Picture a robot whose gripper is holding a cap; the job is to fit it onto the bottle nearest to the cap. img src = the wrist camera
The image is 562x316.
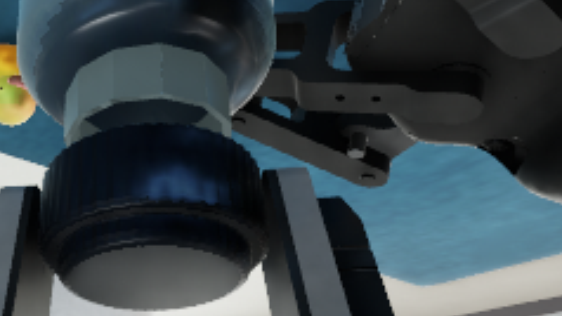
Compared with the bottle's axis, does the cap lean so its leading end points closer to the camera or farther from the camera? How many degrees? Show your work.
If it were straight, the cap would be seen about 63° from end-on
It's seen about 59° from end-on
Its rear end leans 63 - 59 = 4° closer to the camera, so its leading end points farther from the camera
Final answer: Farther, 4°
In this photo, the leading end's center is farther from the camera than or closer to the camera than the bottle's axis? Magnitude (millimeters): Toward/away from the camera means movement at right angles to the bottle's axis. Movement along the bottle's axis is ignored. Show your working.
Leading end at (148,185), bottle at (146,143)
Gap along the axis ≈ 13.4 mm
Pushed straight on, it lands at (146,127)
Its miss has a component of 16.2 px closer to the camera
Scale that way ≈ 2.53 px/mm
Offset = 16.2 / 2.53 = 6.4 mm
Final answer: Closer, 6.4 mm
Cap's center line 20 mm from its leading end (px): (151,281)
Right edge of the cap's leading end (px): (259,181)
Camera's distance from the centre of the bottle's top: 12.7 cm
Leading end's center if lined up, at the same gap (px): (149,200)
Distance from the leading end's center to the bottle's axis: 6.4 mm
